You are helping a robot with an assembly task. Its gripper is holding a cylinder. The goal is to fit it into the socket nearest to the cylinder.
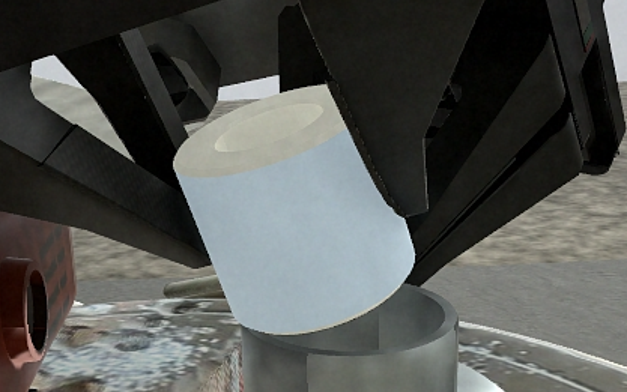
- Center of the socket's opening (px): (348, 313)
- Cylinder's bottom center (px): (324, 285)
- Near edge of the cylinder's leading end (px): (327, 333)
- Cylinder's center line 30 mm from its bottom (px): (271, 135)
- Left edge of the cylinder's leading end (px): (235, 309)
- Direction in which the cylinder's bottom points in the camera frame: [0.33, 0.86, 0.40]
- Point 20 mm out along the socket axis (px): (347, 208)
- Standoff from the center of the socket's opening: 0.0060 m
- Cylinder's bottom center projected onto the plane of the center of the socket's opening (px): (324, 316)
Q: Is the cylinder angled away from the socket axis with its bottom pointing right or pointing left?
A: Right
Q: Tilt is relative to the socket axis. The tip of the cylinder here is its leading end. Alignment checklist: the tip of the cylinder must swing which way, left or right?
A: left
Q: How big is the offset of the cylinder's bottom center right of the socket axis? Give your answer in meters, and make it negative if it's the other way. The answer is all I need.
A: -0.0044
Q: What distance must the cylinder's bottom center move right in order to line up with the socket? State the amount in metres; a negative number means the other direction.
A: 0.0044
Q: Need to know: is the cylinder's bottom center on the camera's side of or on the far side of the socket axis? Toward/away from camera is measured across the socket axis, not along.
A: Camera's side
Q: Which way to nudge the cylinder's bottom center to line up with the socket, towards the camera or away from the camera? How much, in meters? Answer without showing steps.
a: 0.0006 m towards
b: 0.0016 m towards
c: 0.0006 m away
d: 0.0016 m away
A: d
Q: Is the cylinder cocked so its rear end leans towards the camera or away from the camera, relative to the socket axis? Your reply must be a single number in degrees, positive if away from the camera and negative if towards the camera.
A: -8
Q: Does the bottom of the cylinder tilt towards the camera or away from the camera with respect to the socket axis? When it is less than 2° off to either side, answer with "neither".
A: Away
